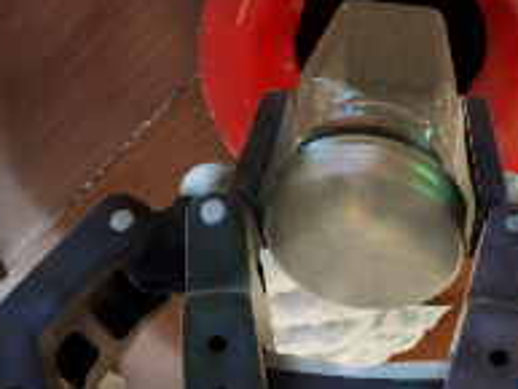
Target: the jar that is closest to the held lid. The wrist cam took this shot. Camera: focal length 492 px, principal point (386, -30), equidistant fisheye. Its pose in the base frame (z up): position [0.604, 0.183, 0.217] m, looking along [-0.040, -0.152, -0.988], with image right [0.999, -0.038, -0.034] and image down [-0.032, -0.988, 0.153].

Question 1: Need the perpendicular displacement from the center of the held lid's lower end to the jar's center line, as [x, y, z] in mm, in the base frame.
[-0.5, 0.4, 0.0]
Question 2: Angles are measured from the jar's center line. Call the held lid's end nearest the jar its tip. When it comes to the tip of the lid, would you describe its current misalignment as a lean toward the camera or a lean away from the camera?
Toward
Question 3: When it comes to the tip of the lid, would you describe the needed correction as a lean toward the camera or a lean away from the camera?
Away
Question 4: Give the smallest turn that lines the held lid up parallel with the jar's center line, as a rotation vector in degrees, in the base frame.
[-6, 0, 0]
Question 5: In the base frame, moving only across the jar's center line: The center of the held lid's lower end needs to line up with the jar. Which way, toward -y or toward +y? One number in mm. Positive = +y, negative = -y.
0.4
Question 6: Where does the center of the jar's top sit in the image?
(368, 203)
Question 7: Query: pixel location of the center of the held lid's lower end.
(369, 215)
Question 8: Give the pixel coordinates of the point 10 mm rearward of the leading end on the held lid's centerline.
(366, 245)
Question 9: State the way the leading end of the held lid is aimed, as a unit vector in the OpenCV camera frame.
[0.04, -0.26, 0.97]
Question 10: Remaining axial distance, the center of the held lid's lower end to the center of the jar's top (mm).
4.3 mm
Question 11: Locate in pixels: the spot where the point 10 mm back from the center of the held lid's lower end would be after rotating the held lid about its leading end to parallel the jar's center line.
(366, 242)
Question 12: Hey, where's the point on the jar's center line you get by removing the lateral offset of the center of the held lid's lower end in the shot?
(367, 213)
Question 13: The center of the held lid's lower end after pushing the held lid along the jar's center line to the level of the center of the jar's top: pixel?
(370, 204)
